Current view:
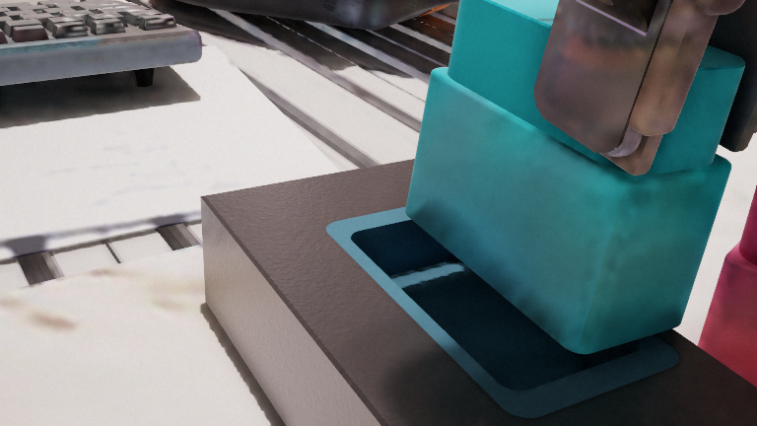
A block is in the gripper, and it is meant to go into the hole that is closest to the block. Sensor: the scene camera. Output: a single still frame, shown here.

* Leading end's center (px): [531, 262]
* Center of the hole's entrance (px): [483, 284]
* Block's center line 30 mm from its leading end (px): [561, 142]
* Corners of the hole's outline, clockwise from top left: [344, 233], [464, 208], [651, 346], [511, 395]
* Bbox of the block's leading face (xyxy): [398, 194, 688, 359]
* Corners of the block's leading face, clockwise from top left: [398, 209], [500, 194], [688, 324], [576, 359]
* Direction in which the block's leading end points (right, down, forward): [-0.13, 0.89, 0.45]
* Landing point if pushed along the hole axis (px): [529, 277]
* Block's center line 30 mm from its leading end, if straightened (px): [551, 141]
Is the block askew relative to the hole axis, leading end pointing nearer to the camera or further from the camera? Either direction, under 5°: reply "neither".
neither
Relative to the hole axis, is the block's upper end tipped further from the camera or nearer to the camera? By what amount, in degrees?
Further, 1°
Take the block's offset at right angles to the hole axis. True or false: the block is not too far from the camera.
False
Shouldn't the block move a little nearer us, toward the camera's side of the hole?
Yes
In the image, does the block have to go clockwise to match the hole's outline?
Yes.
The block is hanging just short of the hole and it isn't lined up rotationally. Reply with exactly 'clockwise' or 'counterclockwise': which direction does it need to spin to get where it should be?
clockwise
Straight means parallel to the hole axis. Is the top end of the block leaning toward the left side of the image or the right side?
Right side
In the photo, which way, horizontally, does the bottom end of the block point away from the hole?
Left
